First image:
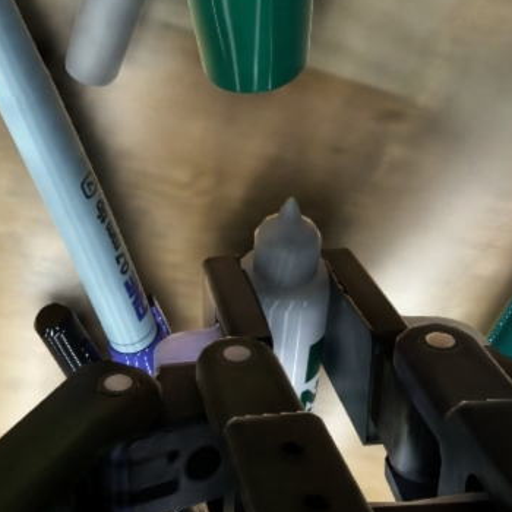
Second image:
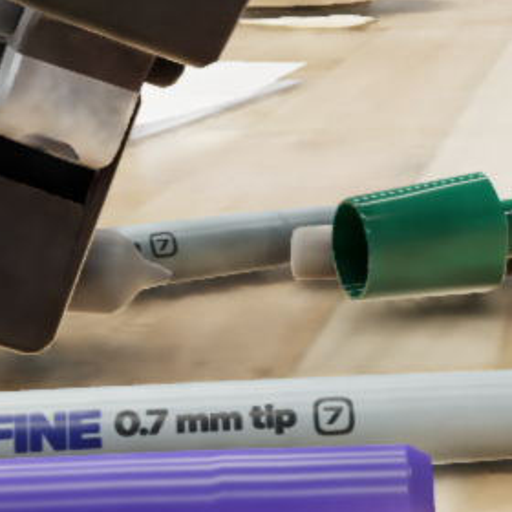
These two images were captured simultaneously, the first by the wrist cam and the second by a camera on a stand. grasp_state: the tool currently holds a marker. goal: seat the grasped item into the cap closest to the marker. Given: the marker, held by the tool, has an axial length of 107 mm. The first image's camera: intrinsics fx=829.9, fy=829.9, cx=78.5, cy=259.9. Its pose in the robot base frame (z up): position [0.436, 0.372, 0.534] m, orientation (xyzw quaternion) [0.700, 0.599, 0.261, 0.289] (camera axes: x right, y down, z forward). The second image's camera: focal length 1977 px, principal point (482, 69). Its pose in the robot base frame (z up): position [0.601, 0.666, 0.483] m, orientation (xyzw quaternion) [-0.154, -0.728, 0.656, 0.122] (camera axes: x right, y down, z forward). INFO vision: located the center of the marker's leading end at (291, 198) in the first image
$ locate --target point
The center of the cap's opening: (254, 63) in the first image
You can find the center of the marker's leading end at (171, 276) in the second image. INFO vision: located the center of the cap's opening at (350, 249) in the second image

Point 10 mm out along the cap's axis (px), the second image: (287, 256)
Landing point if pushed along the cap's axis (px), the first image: (286, 57)
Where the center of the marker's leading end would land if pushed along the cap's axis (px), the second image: (363, 254)
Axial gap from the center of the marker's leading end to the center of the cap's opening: 29 mm
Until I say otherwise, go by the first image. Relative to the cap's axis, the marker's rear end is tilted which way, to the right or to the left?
Left
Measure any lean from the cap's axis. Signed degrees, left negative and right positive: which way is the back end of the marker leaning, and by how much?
-7°
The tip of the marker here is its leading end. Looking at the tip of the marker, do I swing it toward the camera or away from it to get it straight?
Toward
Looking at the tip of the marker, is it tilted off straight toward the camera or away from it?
Away
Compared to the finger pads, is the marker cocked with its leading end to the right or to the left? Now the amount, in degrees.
Right, 1°
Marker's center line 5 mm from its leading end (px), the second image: (135, 273)
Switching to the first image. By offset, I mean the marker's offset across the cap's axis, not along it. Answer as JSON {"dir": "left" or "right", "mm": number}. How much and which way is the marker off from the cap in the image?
{"dir": "right", "mm": 5}
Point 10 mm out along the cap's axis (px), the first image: (258, 116)
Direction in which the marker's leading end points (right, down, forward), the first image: [-0.06, -0.81, -0.59]
